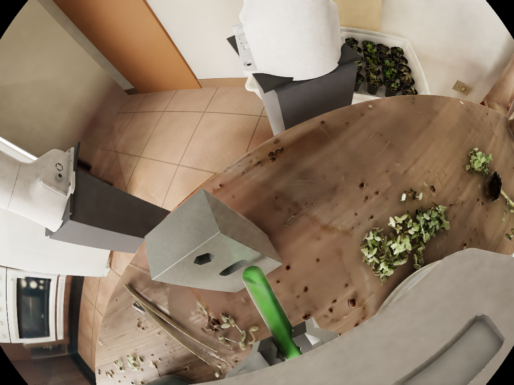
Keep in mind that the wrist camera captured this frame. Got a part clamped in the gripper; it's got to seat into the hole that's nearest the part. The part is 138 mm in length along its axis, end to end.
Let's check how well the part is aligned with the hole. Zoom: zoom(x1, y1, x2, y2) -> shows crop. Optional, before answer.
zoom(160, 200, 300, 340)
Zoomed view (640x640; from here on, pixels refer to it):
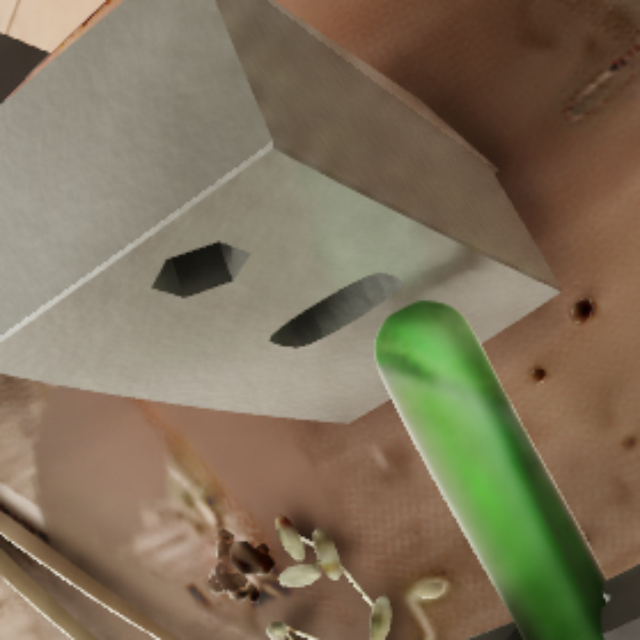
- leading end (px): (405, 309)
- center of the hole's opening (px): (336, 312)
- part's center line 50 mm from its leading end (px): (557, 607)
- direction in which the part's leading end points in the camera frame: [-0.43, -0.76, 0.49]
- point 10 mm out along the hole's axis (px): (363, 370)
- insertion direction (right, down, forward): [-0.43, -0.67, 0.61]
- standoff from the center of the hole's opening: 3 mm
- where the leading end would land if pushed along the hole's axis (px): (396, 291)
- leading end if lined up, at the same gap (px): (345, 330)
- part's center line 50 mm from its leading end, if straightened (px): (564, 608)

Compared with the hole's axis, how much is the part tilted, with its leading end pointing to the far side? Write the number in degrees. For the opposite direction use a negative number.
-8

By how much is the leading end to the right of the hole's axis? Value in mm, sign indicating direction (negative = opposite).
9

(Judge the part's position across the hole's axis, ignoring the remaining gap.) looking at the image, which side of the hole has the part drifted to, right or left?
right

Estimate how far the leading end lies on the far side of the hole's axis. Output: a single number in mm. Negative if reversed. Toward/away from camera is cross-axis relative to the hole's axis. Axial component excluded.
2

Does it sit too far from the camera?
Yes.
